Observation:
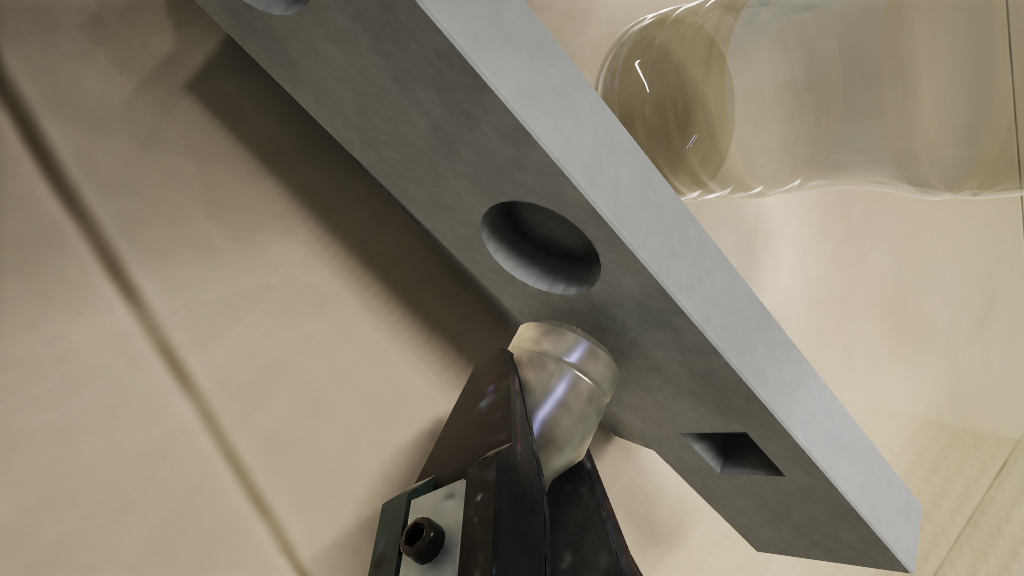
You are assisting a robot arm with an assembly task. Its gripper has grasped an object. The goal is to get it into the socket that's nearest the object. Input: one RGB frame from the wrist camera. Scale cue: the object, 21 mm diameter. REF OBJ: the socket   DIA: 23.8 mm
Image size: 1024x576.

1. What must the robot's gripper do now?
Tilt the object's tail end 7° closer to the camera, pivoting on its leading end. Move the object 14 mm left and 13 mm closer to the camera. Then guide it straight in.

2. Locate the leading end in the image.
(572, 345)

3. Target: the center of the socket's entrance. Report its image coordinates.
(539, 250)

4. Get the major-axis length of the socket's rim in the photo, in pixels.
133 px

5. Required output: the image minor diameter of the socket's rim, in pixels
77 px

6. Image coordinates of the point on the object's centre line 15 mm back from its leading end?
(537, 414)

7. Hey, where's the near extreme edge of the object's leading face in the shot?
(584, 328)

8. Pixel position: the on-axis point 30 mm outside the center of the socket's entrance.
(461, 384)

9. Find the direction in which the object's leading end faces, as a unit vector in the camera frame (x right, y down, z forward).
[0.45, -0.79, 0.41]

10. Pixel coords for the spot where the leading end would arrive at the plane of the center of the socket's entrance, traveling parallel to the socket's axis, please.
(585, 317)

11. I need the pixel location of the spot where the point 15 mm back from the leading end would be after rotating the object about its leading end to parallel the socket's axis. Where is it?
(540, 411)

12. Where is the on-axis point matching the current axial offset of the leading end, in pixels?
(522, 278)

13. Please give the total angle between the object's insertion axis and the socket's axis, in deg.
7°
